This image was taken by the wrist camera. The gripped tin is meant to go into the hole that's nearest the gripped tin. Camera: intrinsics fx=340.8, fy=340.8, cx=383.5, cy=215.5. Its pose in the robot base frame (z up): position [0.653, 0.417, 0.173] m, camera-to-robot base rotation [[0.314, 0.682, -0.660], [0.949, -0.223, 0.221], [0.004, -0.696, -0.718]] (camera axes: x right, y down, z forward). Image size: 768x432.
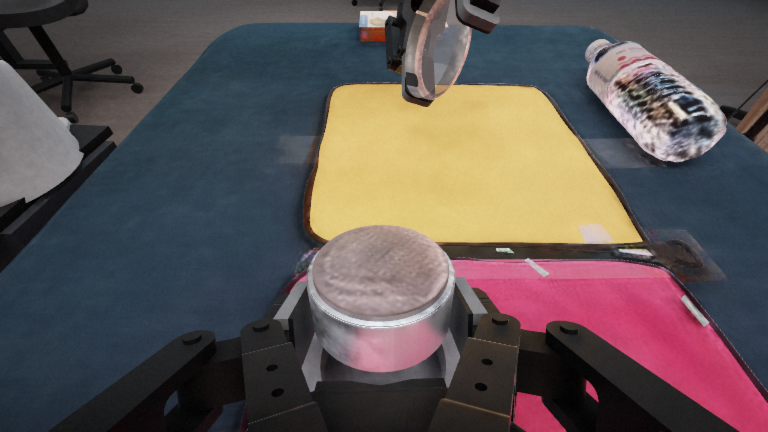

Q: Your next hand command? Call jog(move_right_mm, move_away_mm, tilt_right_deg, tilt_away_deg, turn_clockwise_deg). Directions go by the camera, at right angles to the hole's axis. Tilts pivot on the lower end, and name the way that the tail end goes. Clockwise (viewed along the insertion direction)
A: jog(0.8, -5.0, 1, -13, 0)
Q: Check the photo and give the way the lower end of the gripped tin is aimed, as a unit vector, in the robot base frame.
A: [0.22, -0.06, -0.97]
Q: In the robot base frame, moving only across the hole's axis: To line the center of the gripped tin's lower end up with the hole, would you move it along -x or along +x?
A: +x
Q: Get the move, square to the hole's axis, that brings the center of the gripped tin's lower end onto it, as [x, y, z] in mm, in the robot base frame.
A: [5.0, -0.8, 0.0]
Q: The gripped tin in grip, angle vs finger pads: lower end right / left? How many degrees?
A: left, 1°
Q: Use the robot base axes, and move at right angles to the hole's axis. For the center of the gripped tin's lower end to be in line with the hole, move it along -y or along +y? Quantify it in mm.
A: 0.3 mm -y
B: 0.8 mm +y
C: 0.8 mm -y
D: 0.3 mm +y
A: C
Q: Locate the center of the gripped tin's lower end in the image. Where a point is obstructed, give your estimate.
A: (381,311)
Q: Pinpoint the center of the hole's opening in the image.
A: (383,358)
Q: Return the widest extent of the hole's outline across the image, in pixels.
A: 128 px
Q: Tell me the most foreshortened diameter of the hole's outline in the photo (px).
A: 125 px
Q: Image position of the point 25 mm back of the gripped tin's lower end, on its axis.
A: (380,267)
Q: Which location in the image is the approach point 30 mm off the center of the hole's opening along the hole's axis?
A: (383,331)
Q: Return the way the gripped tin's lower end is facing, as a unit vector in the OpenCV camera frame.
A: [0.01, 0.84, 0.54]
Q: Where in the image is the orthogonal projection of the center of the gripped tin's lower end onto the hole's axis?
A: (383,322)
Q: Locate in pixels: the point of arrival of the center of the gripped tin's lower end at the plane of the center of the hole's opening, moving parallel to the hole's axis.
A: (381,348)
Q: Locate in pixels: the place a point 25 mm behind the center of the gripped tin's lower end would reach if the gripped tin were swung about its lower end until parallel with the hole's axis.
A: (381,279)
